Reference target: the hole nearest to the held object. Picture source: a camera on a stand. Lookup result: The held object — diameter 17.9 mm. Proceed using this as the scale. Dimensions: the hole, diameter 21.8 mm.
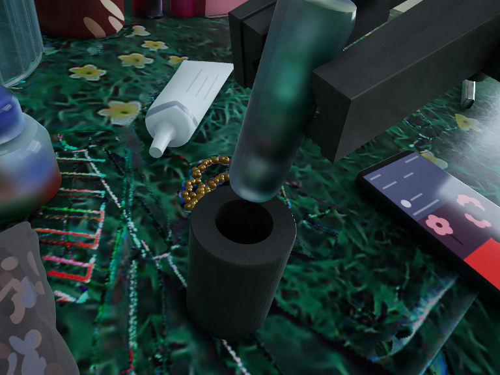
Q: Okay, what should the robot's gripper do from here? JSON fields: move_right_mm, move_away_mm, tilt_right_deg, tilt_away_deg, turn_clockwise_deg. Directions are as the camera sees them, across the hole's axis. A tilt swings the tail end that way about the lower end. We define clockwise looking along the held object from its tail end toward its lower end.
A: {"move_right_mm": -0.5, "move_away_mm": -0.1, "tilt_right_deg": -6, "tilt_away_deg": 2, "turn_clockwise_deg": 0}
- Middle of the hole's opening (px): (244, 220)
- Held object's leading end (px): (253, 184)
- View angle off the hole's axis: 42°
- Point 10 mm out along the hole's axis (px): (248, 201)
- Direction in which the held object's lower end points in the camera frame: [-0.24, 0.68, 0.69]
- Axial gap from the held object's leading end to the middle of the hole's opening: 18.3 mm
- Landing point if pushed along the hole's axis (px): (245, 220)
